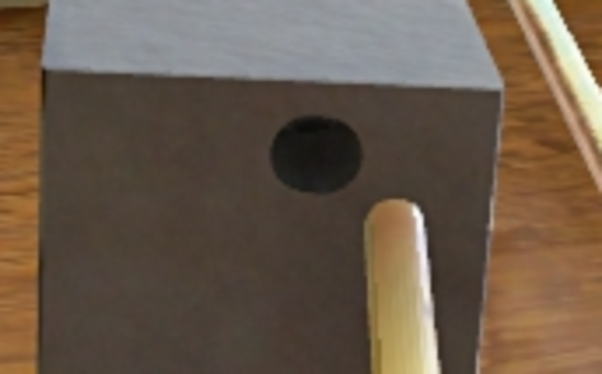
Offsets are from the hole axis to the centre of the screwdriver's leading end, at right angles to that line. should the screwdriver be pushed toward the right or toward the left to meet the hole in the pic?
toward the left

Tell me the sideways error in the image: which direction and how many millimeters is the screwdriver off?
Right, 5 mm

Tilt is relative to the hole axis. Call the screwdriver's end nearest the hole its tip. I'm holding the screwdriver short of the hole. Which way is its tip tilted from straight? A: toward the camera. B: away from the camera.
A

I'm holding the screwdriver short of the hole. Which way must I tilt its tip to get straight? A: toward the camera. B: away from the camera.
B

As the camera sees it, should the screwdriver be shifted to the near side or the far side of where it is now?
the far side

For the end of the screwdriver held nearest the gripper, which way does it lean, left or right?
left
